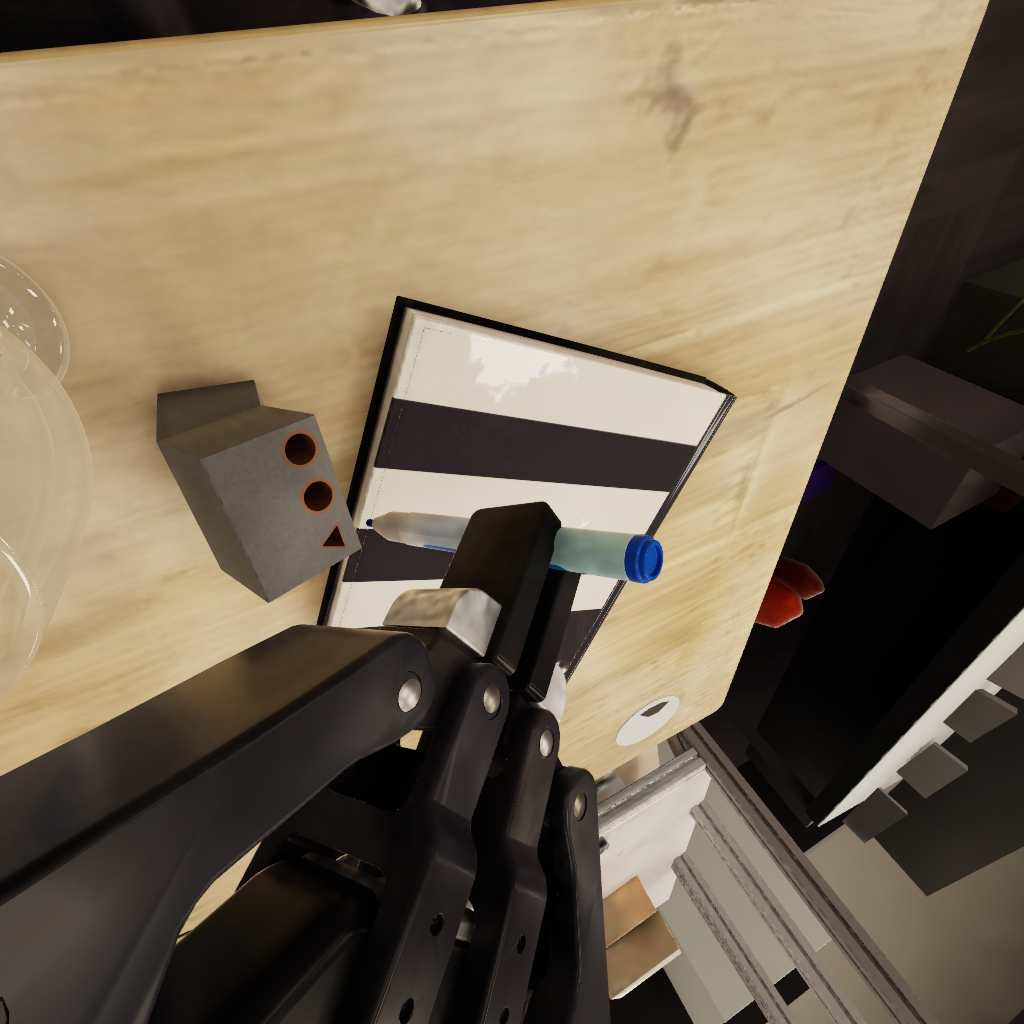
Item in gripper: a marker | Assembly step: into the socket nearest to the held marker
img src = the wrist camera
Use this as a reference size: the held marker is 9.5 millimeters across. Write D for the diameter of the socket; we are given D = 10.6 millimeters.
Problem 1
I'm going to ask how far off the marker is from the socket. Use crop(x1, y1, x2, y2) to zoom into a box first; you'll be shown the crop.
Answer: crop(250, 420, 450, 620)
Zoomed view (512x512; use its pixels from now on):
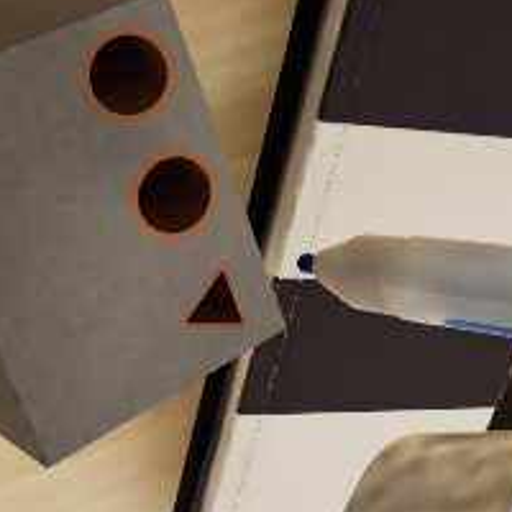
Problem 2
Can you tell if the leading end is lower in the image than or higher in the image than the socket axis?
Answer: lower
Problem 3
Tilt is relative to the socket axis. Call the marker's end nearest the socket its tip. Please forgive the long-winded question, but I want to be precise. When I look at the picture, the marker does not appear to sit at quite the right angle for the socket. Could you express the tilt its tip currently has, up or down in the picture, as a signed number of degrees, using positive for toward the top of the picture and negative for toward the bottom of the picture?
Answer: -8°
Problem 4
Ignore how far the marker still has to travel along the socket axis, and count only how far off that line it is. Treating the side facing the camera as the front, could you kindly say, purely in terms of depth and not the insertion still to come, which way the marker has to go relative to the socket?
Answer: Toward the front
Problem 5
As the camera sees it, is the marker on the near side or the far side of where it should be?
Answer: the far side
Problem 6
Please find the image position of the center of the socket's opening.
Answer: [175, 195]
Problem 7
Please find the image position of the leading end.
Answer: [301, 262]
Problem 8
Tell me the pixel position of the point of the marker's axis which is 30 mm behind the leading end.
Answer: [460, 283]
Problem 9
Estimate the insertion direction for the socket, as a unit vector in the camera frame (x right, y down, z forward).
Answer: [-0.73, -0.20, 0.65]
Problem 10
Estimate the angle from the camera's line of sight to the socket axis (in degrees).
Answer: 30°
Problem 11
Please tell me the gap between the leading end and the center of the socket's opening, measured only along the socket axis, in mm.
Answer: 32 mm
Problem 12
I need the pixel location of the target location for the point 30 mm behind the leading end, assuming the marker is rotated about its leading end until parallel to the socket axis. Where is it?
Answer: [456, 322]
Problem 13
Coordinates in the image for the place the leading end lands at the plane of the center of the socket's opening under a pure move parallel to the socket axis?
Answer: [173, 213]
